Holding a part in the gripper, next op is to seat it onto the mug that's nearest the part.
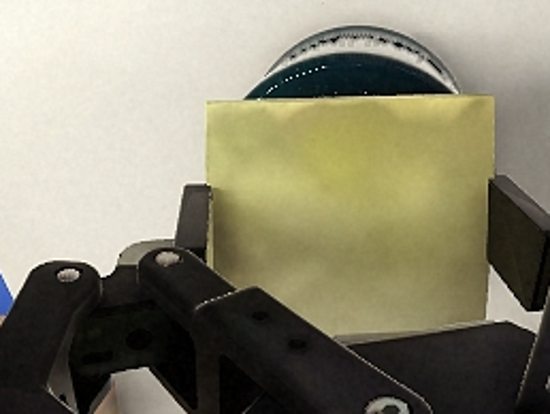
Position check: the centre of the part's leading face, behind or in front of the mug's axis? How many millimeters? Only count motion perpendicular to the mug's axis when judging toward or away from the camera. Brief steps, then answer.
Leading end at x=345, y=238, mug at x=349, y=204
Gap along the axis ≈ 28.6 mm
Pushed straight on, it lands at x=350, y=204
Its miss has a component of 0.7 px toward the viewer
Scale that way ≈ 2.96 px/mm
Offset = 0.7 / 2.96 = 0.2 mm
Final answer: In front, 0.2 mm

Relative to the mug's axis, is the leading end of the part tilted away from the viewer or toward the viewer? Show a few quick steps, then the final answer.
Leading end at x=345, y=238
10 mm back along its center line: x=351, y=246
If it were straight, that would be at x=343, y=253
The difference has a component of 7.3 px toward the viewer
At about 3.51 px/mm, that's 7.3 / 3.51 = 2.1 mm
Its rear end leans asin(2.1 / 10) = 12° that way, so its leading end points away from the viewer
Final answer: Away

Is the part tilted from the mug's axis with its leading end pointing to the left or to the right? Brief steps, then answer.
Leading end at x=345, y=238
10 mm back along its center line: x=351, y=246
If it were straight, that would be at x=343, y=253
The difference has a component of 7.4 px to the right
At about 3.83 px/mm, that's 7.4 / 3.83 = 1.9 mm
Its rear end leans asin(1.9 / 10) = 11° that way, so its leading end points to the left
Final answer: Left

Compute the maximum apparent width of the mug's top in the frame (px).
284 px

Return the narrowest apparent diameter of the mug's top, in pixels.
270 px

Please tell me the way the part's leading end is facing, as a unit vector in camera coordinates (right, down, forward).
[0.03, 0.02, 1.00]

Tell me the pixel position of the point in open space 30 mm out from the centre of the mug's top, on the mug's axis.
x=344, y=241
